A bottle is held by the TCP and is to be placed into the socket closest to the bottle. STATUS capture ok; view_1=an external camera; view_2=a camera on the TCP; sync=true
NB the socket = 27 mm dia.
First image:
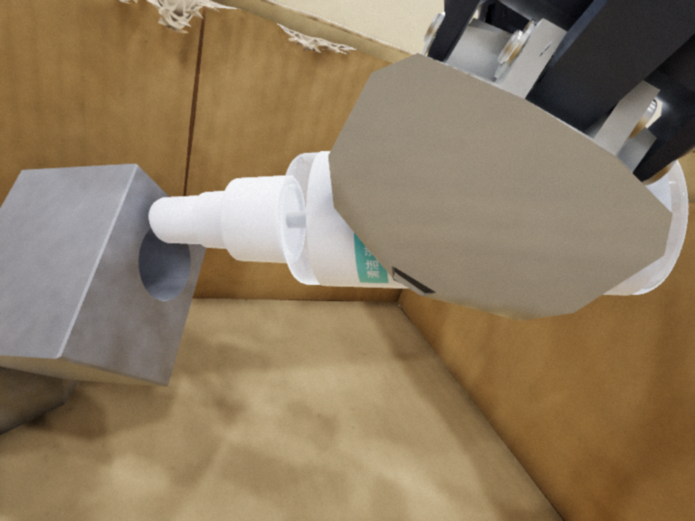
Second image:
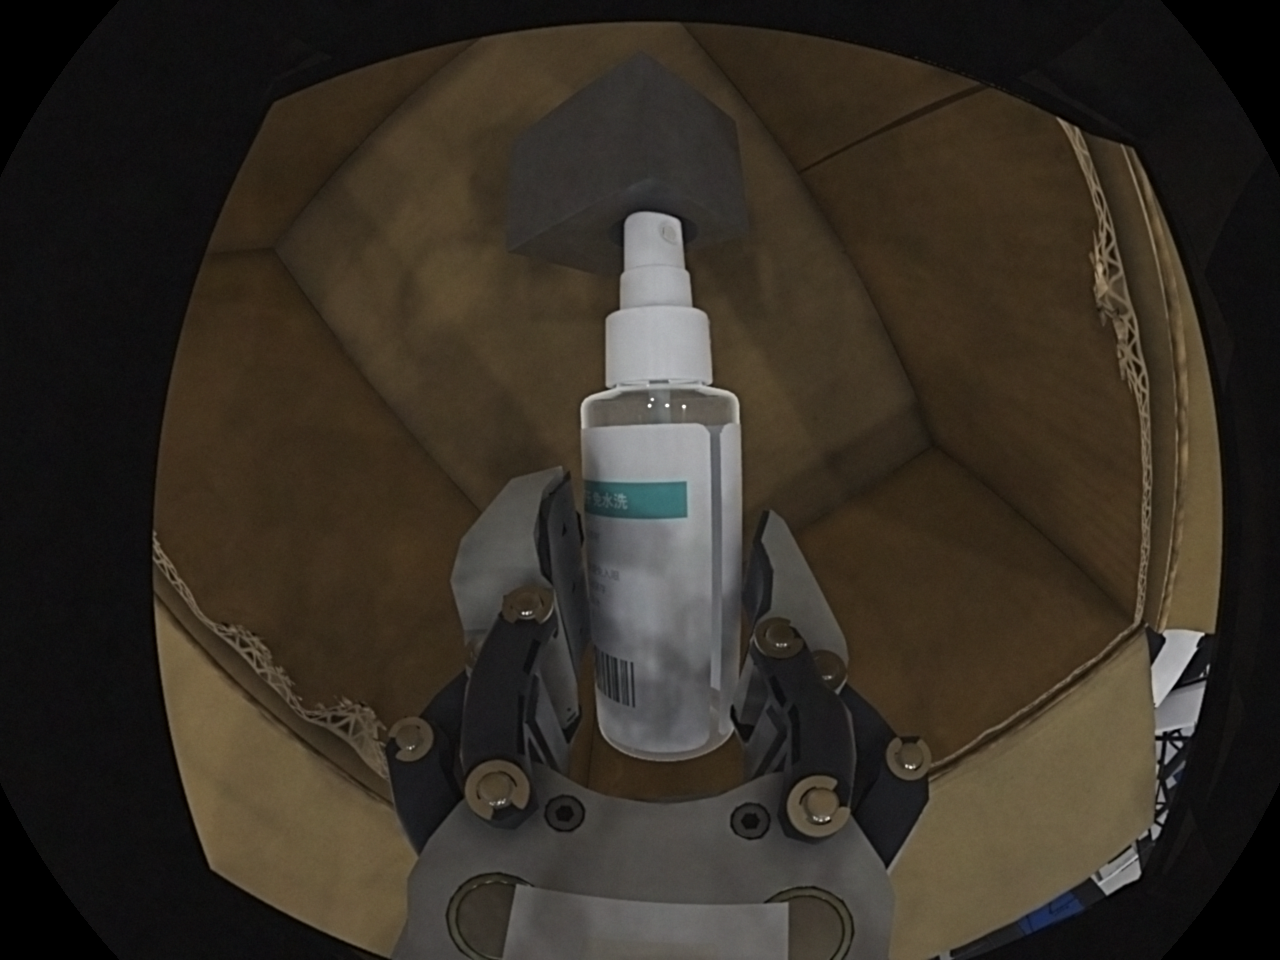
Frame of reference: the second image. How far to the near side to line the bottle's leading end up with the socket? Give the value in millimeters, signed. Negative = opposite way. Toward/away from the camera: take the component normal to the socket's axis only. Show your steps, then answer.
The second image: leading end at x=652, y=220, socket at x=653, y=233
The first image: leading end at x=163, y=220, socket at x=167, y=261
Let g be the gap along the axis, d the offset away from the second image's camera, and s the offset to the right in the second image
s ≈ 0.0 mm
In the second image it looks -3.5 mm out along the axis: 0.91 g + 0.42 d = -3.5
In the first image it looks -13.6 mm across the axis (down is positive): 0.91 d - 0.41 s = -13.6
Solving: g = 3.1 mm, d = -14.9 mm
Answer: -14.9

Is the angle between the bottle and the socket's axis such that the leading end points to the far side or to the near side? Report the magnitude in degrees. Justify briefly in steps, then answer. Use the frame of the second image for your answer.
If it were straight, the bottle would be seen about 64° from end-on
It's seen about 65° from end-on
Its tail end leans 65 - 64 = 1° to the far side, so its leading end points to the near side
Answer: 1° to the near side

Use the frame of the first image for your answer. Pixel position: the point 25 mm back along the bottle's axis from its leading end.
x=233, y=220

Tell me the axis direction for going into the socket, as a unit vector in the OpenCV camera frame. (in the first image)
[-0.98, 0.00, 0.20]

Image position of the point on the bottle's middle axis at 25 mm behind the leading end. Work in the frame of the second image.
x=656, y=309

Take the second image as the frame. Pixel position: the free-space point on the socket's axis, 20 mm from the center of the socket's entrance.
x=655, y=296

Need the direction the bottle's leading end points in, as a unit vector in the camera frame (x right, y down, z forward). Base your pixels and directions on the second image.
[-0.03, -1.00, -0.09]

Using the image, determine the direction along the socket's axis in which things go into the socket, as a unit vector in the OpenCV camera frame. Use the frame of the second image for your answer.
[-0.03, -1.00, -0.07]

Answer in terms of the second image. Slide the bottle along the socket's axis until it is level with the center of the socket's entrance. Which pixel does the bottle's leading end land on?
x=652, y=211

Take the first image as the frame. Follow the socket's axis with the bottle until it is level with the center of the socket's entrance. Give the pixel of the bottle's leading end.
x=155, y=220

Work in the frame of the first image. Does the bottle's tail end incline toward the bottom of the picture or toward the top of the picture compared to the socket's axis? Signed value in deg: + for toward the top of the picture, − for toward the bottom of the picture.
-1

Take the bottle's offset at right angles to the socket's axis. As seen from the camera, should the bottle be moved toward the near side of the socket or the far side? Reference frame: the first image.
far

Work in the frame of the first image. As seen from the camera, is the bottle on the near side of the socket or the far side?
near
